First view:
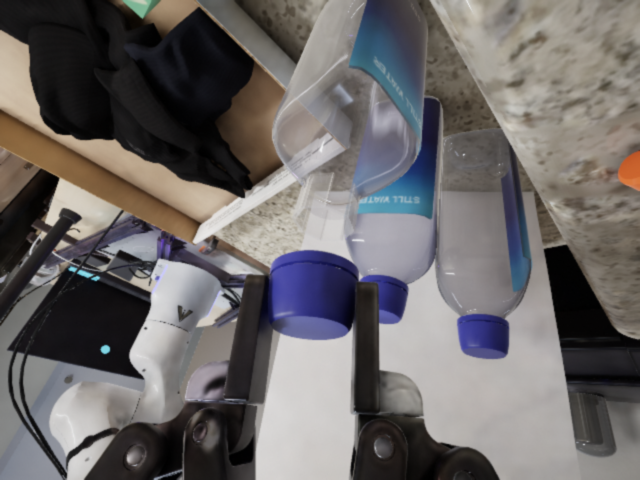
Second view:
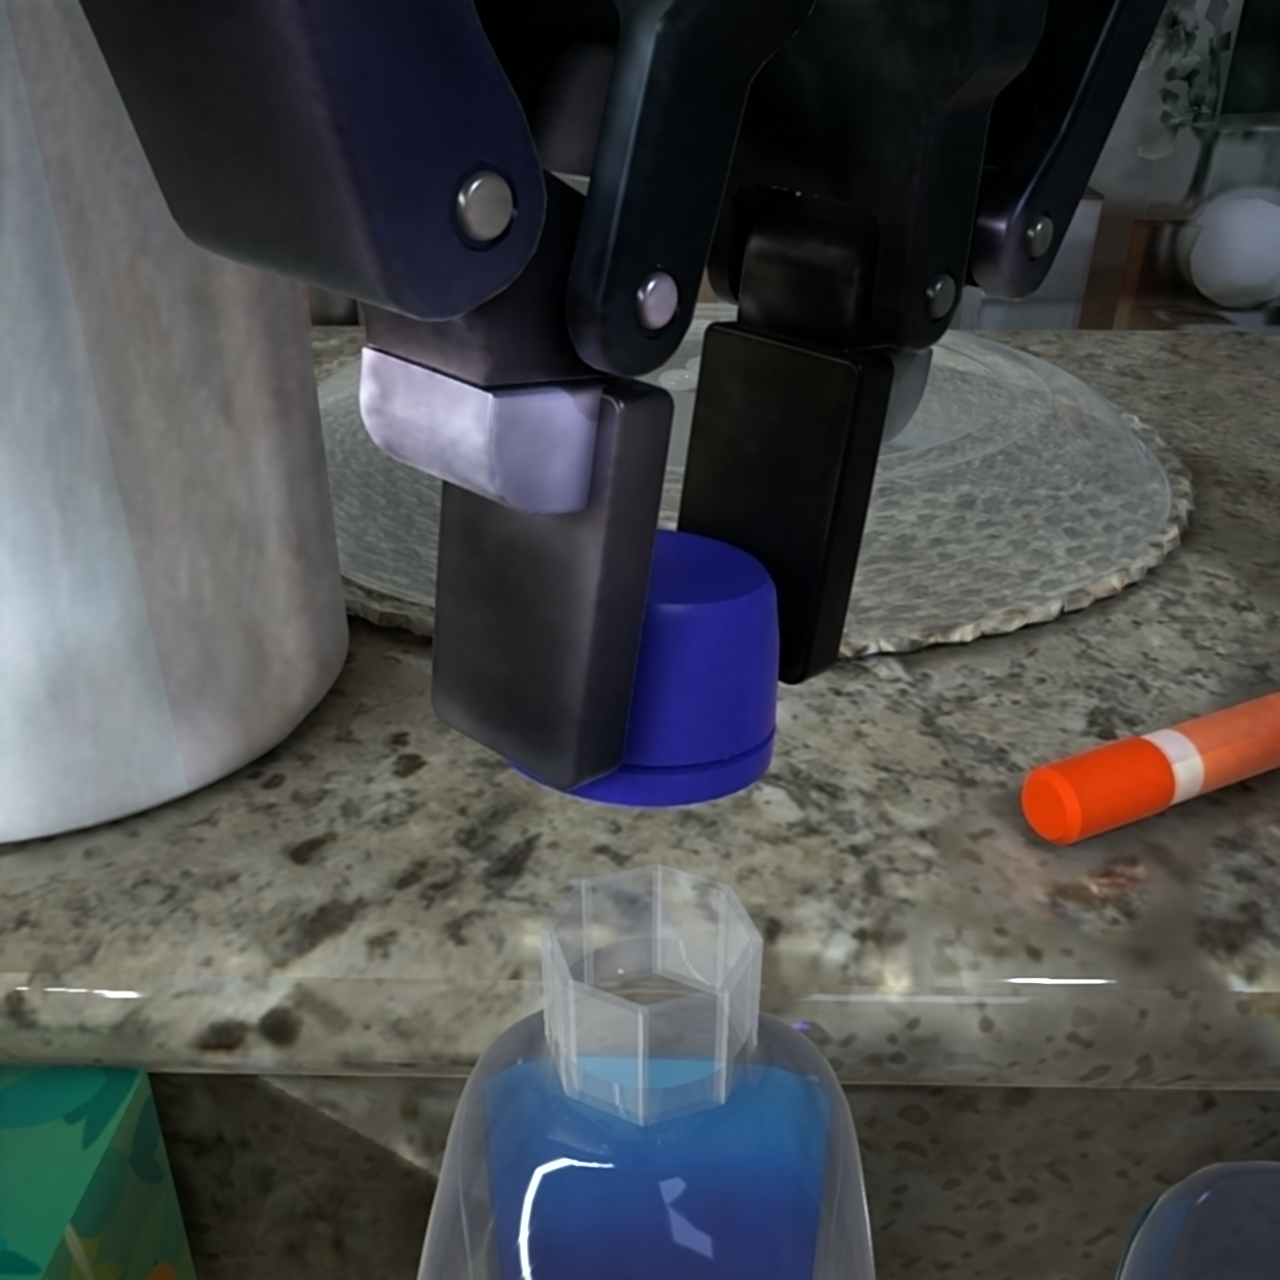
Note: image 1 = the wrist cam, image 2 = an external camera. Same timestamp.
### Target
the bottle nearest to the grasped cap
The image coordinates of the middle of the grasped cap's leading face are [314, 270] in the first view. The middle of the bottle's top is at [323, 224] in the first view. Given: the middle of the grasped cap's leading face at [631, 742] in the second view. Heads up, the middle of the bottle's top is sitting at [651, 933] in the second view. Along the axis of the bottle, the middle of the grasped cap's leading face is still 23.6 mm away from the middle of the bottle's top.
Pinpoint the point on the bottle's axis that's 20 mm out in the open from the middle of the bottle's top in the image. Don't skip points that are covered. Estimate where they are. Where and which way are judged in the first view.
[312, 267]
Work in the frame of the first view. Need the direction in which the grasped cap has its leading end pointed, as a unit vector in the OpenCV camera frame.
[0.07, -0.84, 0.53]
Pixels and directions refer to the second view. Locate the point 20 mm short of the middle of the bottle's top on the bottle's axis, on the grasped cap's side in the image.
[652, 793]
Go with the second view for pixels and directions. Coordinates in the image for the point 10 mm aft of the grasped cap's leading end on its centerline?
[640, 661]
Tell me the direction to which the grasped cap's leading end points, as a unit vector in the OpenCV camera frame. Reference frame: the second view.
[-0.09, 0.92, 0.38]
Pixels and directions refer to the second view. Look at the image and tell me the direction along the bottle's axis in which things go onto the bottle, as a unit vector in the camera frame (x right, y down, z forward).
[0.00, 0.88, 0.47]
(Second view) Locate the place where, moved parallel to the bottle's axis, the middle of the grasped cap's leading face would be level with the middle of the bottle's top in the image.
[632, 906]
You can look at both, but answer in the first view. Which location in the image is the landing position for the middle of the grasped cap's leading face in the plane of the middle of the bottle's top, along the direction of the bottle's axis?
[327, 218]
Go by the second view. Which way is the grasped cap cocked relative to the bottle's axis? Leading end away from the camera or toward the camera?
toward
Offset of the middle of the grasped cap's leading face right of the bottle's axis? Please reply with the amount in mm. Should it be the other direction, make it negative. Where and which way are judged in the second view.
-2.3
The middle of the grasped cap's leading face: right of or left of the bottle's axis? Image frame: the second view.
left
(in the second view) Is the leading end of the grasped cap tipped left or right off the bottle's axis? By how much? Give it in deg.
5° left
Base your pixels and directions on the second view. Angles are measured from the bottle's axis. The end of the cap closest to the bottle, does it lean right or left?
It leans left.
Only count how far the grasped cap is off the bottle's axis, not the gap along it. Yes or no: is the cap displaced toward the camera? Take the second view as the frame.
No
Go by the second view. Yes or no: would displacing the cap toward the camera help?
Yes
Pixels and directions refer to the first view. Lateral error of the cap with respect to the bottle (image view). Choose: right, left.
Right
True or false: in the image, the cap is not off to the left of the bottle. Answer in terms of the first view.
True
